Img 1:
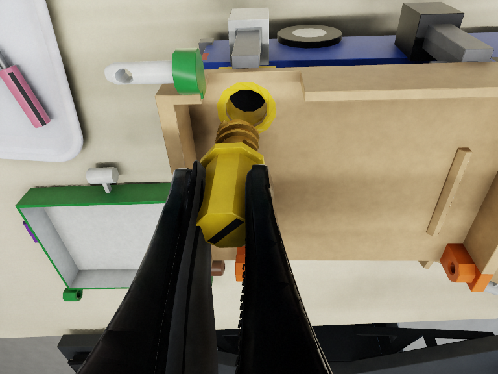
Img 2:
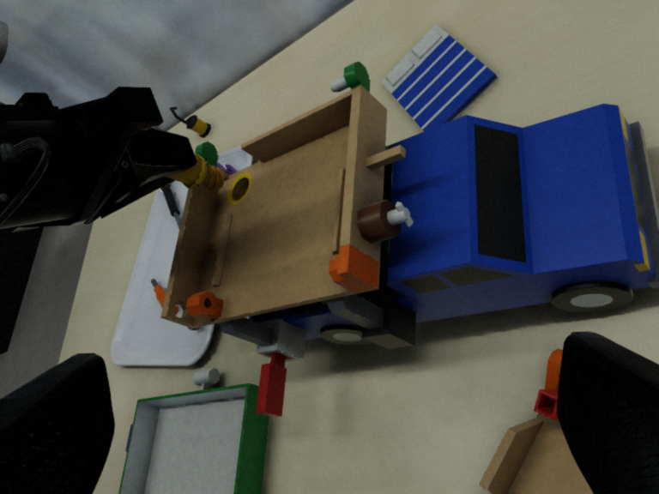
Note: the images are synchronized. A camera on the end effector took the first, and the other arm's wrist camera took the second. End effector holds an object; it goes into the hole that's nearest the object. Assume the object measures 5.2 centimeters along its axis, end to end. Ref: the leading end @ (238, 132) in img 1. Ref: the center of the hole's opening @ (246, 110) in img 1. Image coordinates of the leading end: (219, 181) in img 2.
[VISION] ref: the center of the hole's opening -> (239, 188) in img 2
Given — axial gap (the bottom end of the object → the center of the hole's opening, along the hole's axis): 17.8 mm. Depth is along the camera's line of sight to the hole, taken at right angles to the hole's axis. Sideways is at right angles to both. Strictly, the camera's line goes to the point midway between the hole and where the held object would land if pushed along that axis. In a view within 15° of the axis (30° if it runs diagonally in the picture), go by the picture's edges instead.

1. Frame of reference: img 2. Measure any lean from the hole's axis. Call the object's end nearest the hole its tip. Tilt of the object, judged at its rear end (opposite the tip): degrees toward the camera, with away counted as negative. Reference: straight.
3°
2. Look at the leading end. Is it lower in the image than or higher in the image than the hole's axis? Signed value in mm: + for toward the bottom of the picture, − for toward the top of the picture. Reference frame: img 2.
3
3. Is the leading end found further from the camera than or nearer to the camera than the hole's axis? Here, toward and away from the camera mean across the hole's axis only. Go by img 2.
further
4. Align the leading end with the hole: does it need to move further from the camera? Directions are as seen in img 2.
no
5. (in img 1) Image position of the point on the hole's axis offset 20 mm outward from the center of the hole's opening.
(244, 131)
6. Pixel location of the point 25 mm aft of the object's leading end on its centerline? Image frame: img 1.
(233, 173)
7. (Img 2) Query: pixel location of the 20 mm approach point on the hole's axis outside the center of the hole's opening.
(219, 176)
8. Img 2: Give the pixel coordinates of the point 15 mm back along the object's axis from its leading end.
(202, 174)
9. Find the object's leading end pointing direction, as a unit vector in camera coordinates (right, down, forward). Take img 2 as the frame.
[0.68, 0.22, 0.70]
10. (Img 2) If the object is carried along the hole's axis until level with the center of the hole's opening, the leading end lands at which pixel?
(236, 191)
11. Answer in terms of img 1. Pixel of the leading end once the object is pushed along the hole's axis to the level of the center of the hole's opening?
(240, 114)
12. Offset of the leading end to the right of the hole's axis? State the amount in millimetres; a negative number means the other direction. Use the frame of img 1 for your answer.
-2
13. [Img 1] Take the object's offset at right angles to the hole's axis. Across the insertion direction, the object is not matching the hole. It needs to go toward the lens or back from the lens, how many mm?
Toward the lens, 2 mm.
